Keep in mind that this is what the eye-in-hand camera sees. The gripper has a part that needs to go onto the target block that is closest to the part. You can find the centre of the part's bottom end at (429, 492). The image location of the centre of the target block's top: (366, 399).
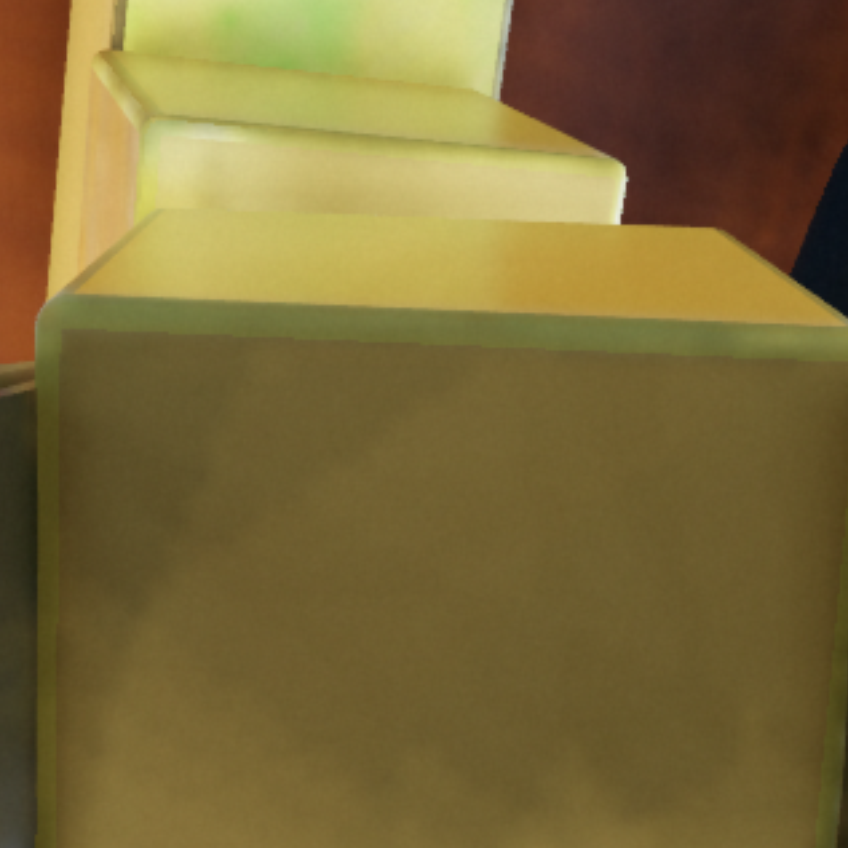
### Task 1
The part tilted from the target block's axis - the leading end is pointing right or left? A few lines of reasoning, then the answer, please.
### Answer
Leading end at (429, 492)
20 mm back along its center line: (440, 625)
If it were straight, that would be at (563, 664)
The difference has a component of 118.8 px left
At about 23.43 px/mm, that's 118.8 / 23.43 = 5.1 mm
Its tail end leans asin(5.1 / 20) = 15° that way, so its leading end points right
=> right
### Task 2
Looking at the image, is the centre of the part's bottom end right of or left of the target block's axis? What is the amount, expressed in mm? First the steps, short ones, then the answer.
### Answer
Leading end at (429, 492), target block at (366, 399)
Gap along the axis ≈ 14.3 mm
Pushed straight on, it lands at (361, 406)
Its miss has a component of 4.8 px left
Scale that way ≈ 16.65 px/mm
Offset = 4.8 / 16.65 = 0.3 mm
=> left, 0.3 mm
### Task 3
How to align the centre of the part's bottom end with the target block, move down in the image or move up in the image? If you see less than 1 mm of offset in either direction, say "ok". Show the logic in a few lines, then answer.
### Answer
Leading end at (429, 492), target block at (366, 399)
Gap along the axis ≈ 14.3 mm
Pushed straight on, it lands at (361, 406)
Its miss has a component of 6.6 px down in the image
Scale that way ≈ 16.2 px/mm
Offset = 6.6 / 16.2 = 0.4 mm
=> ok
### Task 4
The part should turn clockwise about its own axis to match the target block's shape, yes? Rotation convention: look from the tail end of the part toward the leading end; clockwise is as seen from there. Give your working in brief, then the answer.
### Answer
Across its leading end, its midline runs from (137, 479) to (718, 505)
Matched to the target block, that would run from (138, 459) to (716, 525)
So it's rolled about 4° counterclockwise
=> yes
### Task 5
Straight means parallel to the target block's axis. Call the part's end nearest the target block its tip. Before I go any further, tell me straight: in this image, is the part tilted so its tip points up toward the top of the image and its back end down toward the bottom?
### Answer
No
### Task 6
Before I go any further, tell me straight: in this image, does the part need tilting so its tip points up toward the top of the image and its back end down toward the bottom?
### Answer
Yes
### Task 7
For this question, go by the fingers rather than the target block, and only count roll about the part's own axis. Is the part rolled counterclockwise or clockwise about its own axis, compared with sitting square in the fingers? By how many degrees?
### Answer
clockwise, 2°
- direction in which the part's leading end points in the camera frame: [-0.01, -0.18, 0.98]
